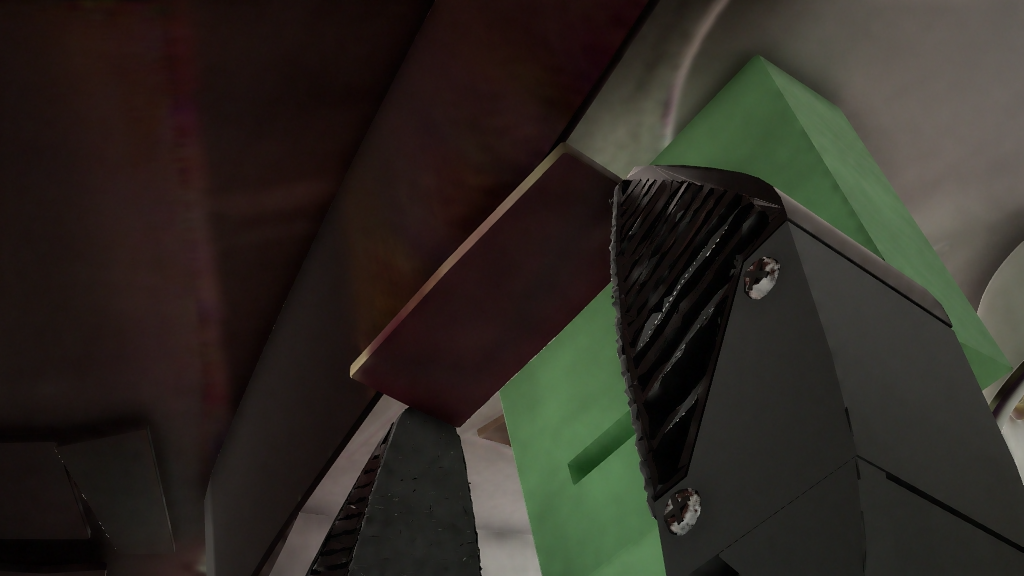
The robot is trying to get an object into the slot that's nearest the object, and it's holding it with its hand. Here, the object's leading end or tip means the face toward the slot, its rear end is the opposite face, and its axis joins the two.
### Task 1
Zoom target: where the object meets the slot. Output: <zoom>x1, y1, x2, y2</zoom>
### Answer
<zoom>290, 26, 840, 576</zoom>
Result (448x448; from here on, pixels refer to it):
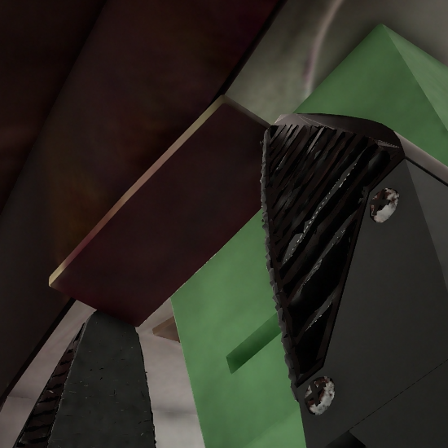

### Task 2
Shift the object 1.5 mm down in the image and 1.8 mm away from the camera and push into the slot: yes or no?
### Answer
No. That move goes the wrong way. Tilt the object's rear end 7° down in the image and 7° towards the camera, pivoting on its leading end. Shift the object 1.5 mm down in the image and 1.8 mm towards the camera. Then guide it straight in.

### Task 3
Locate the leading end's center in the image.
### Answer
(218, 249)

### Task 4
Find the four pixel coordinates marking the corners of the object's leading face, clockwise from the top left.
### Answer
(138, 320), (312, 156), (314, 164), (138, 328)

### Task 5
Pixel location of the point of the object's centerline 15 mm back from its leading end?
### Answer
(162, 217)

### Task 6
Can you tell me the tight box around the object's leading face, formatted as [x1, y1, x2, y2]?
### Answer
[138, 156, 314, 328]

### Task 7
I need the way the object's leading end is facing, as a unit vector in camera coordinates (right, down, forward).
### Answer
[0.79, 0.44, 0.43]

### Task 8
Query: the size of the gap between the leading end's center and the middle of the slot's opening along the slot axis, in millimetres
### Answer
28.1

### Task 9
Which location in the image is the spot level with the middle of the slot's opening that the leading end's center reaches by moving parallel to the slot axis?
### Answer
(311, 283)

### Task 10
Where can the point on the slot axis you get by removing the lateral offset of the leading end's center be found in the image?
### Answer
(221, 257)
